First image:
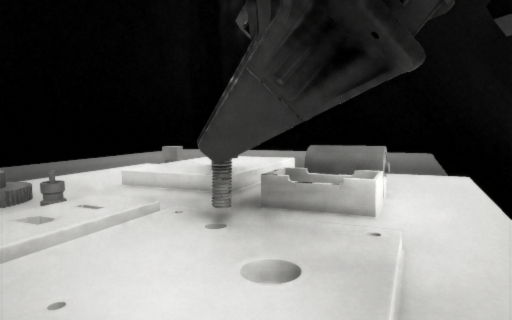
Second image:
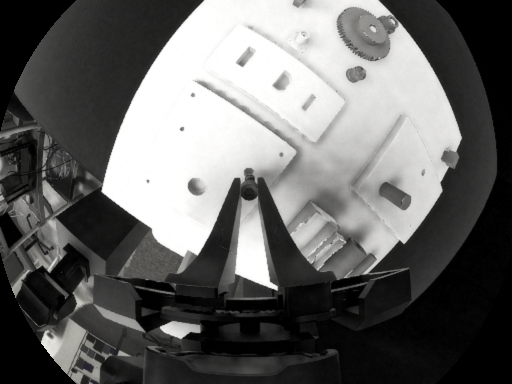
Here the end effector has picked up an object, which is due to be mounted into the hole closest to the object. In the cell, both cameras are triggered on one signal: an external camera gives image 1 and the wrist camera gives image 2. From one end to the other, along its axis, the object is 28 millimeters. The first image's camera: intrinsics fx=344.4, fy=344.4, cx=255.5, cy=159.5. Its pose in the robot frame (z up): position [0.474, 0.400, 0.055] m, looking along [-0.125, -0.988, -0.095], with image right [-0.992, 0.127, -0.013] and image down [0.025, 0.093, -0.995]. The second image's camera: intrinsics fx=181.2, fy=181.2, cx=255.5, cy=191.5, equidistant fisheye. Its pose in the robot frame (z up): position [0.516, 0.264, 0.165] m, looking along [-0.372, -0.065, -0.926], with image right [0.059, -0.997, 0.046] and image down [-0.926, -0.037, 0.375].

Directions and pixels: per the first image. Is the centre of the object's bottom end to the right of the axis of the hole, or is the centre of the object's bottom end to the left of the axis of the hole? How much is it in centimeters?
Right, 0.3 cm
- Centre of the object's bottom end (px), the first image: (221, 205)
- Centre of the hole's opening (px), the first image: (215, 225)
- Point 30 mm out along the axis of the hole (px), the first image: (213, 153)
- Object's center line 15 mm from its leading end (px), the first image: (222, 169)
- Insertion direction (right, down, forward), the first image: [0.01, 1.00, 0.10]
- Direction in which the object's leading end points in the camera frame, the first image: [-0.03, 0.99, 0.12]
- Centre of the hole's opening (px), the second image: (249, 172)
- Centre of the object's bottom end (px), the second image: (249, 178)
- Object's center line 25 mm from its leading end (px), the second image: (249, 190)
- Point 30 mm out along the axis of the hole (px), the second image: (249, 184)
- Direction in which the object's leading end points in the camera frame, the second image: [-0.02, -0.41, 0.91]
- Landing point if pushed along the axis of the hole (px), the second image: (249, 175)
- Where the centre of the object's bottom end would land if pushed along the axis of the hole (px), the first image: (221, 225)
